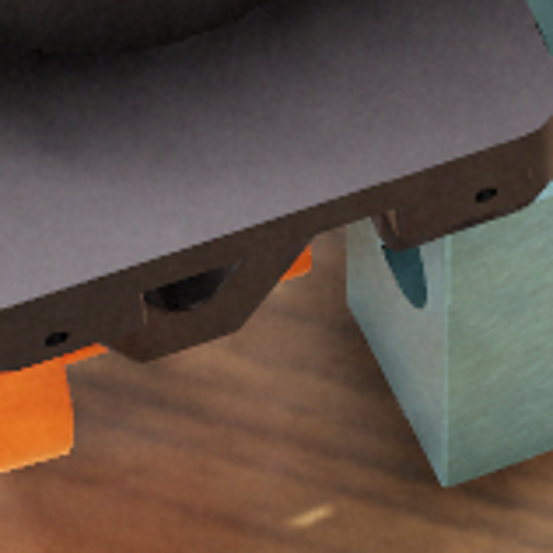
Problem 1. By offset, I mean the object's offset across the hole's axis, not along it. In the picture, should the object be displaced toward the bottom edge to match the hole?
Yes
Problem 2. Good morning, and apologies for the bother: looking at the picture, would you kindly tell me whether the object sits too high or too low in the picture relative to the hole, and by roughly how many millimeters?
Too high, by 4.2 mm
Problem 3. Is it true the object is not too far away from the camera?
No
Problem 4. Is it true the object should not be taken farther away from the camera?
Yes
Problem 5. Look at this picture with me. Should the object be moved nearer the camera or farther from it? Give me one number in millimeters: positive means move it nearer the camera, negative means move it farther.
+9.4 mm
